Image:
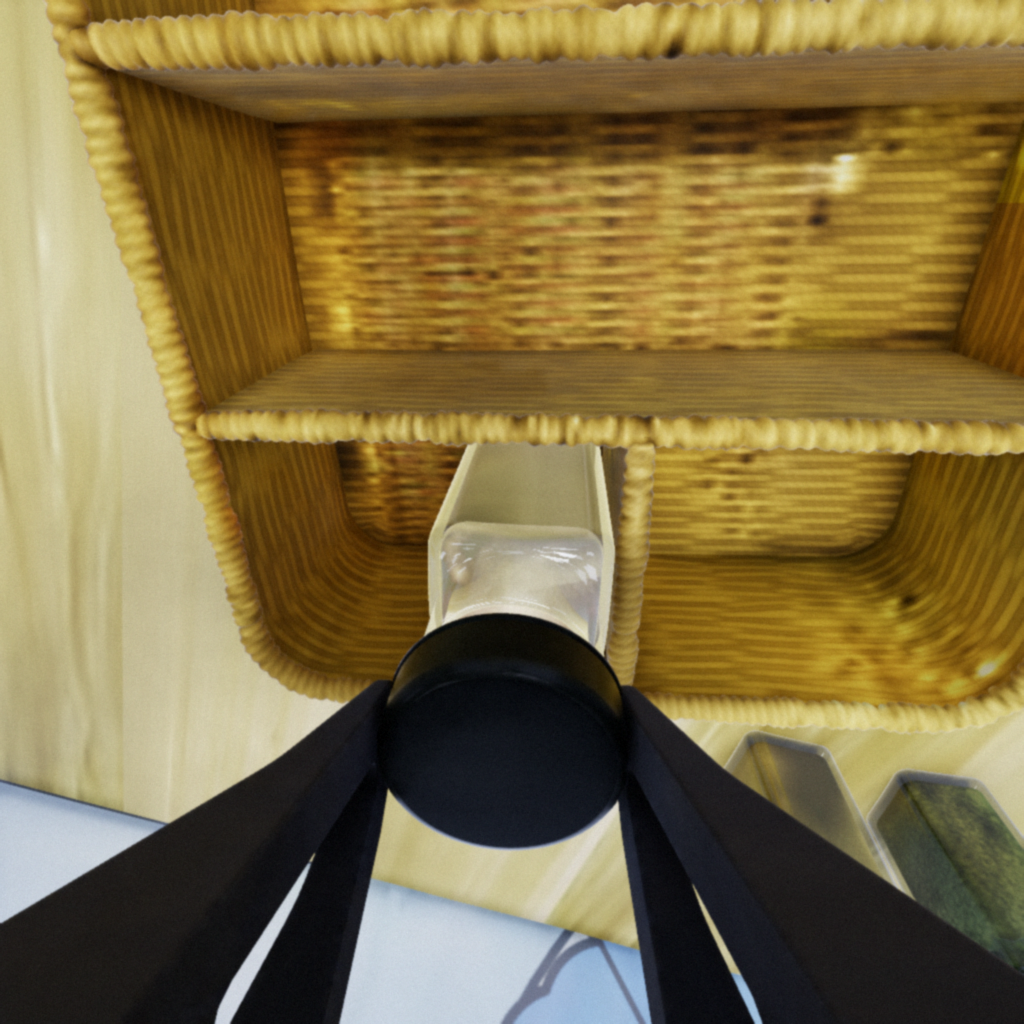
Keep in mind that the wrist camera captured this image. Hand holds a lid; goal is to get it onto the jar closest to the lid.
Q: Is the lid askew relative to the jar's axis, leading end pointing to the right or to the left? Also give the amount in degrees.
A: 0°
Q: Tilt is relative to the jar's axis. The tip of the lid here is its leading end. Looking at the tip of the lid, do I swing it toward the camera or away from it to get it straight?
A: Toward
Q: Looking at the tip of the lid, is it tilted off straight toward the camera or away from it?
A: Away
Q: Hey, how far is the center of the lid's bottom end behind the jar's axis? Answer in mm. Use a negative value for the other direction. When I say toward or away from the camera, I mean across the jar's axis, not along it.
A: 0.2
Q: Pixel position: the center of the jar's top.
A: (511, 672)
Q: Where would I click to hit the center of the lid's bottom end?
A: (506, 709)
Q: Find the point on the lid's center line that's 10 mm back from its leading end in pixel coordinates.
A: (502, 752)
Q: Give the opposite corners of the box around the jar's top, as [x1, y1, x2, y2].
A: [419, 596, 604, 737]
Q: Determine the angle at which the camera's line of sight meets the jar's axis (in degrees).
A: 44°
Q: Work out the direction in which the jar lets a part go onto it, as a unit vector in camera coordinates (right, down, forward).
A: [0.08, -0.46, 0.88]
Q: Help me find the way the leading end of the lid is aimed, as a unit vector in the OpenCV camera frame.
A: [0.07, -0.41, 0.91]
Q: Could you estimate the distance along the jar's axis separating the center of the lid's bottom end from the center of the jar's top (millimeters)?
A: 9.6 mm
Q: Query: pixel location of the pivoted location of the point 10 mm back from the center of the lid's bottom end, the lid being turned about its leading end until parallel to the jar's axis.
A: (501, 754)
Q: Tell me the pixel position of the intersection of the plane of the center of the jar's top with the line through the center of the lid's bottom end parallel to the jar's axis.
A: (510, 673)
